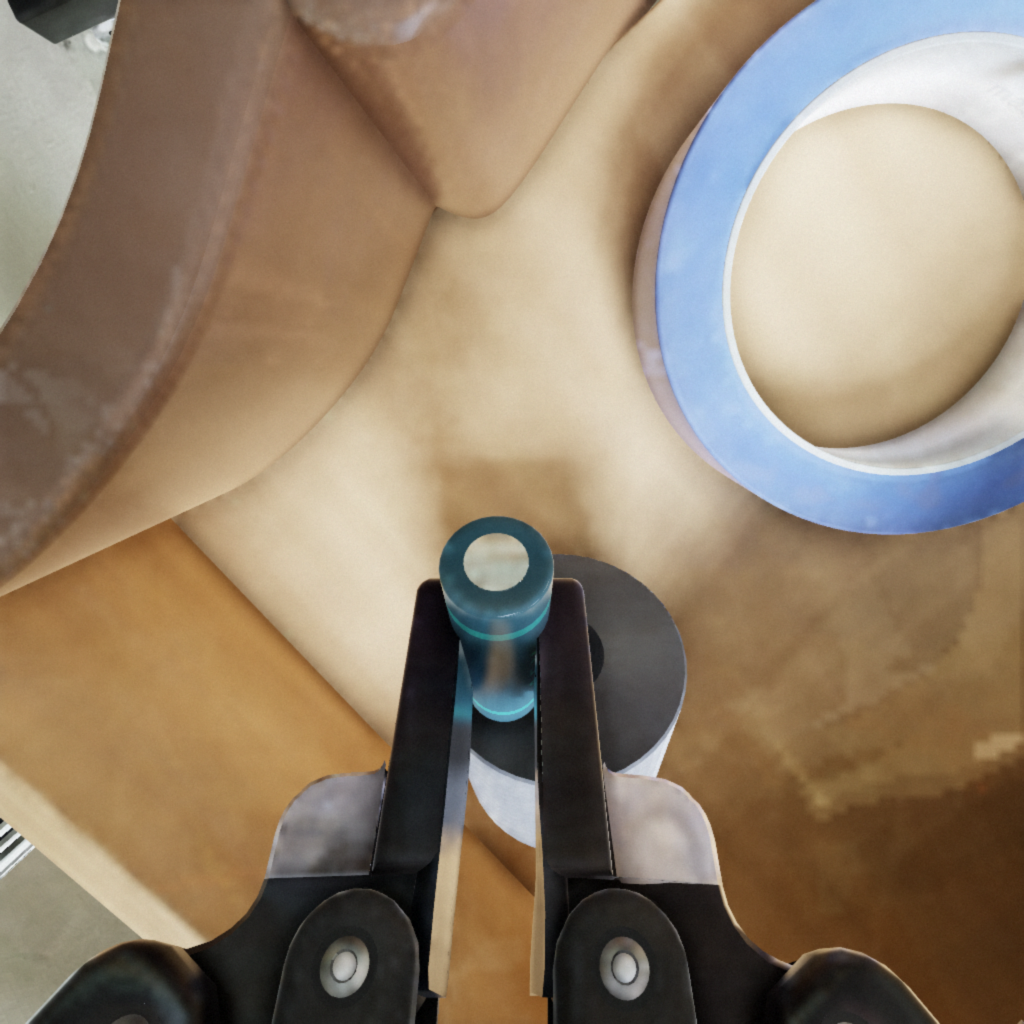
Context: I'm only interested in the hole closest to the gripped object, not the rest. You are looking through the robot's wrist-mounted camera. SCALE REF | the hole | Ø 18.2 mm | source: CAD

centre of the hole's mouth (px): [557, 653]
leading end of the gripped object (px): [504, 686]
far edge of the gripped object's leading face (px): [502, 652]
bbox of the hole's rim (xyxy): [512, 613, 604, 697]
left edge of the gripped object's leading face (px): [469, 689]
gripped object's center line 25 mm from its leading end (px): [501, 639]
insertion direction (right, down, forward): [0.07, 0.65, 0.75]
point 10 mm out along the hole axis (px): [557, 627]
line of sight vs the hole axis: 27°
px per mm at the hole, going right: 5.0
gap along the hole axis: 1.5 mm
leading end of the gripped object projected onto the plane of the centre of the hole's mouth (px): [505, 690]
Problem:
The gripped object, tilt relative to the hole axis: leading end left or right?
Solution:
left
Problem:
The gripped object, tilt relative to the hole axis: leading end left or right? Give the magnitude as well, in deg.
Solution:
3° left
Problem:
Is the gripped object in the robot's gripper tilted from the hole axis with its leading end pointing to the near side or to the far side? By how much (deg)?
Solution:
8° to the far side
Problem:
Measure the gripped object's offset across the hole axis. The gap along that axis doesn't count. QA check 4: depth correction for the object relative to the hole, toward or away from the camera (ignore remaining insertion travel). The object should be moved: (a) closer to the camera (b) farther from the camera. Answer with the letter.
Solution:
b
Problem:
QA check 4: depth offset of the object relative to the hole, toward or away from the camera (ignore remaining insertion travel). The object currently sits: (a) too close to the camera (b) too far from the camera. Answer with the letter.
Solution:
a
